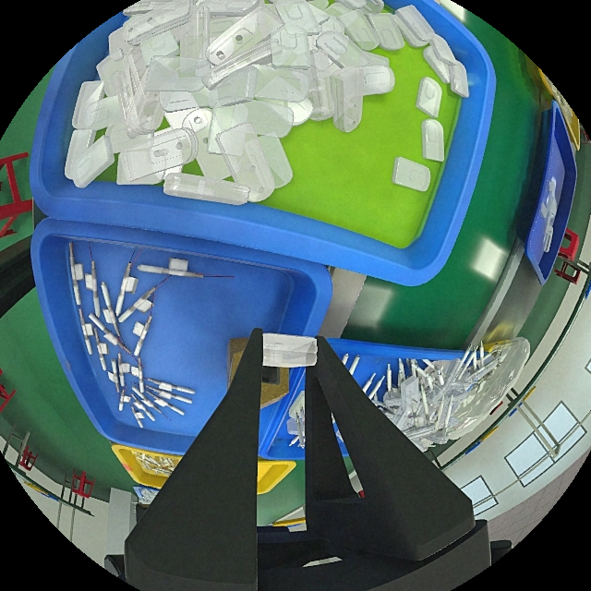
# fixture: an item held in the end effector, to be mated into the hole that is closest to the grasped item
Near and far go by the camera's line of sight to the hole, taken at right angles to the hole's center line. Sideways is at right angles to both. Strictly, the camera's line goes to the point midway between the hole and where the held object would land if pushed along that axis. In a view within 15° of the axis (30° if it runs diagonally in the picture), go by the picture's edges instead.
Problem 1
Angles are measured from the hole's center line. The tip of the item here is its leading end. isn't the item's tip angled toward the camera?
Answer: no
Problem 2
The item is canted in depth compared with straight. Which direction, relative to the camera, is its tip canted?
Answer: Away from the camera
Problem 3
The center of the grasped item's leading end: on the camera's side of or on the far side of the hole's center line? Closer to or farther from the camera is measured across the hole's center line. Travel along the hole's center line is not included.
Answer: Camera's side
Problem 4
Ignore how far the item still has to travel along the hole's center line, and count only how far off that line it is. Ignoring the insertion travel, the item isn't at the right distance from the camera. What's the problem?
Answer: It's too close to the camera.
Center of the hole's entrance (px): (260, 372)
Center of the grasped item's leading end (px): (271, 357)
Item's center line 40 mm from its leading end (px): (285, 351)
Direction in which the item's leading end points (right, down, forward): [-0.24, 0.32, 0.92]
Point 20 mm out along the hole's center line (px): (266, 362)
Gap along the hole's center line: 36 mm
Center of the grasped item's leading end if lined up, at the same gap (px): (272, 352)
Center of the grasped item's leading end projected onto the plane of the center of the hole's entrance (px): (259, 376)
